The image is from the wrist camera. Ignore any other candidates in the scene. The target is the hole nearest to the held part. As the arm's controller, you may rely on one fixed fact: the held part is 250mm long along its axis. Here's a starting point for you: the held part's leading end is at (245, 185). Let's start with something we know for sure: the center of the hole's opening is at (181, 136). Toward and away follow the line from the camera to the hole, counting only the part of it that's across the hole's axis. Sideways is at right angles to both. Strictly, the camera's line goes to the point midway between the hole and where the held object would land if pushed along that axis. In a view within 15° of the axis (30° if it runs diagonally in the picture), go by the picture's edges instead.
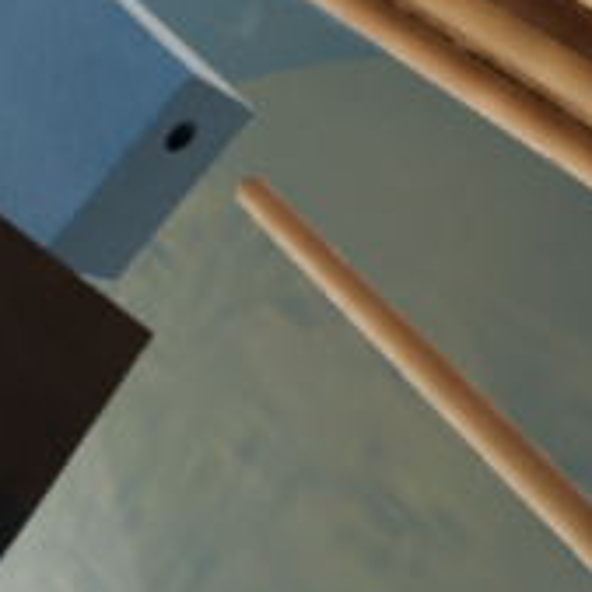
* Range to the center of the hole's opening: 17.7 cm
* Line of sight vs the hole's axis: 57°
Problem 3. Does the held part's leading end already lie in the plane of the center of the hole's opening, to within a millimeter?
No
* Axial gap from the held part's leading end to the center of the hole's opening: 13.8 mm
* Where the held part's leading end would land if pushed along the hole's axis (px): (195, 135)
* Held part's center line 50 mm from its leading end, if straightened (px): (475, 417)
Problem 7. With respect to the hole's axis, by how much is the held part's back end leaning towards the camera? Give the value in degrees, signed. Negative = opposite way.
-6
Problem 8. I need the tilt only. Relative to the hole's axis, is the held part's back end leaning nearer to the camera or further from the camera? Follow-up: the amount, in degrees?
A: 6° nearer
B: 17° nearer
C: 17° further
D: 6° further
D
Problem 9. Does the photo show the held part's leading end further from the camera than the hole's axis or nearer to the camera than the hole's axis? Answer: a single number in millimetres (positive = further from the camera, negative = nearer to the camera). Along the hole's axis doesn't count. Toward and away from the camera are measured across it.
+3.0
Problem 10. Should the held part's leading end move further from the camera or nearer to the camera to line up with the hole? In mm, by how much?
Nearer, 3.0 mm
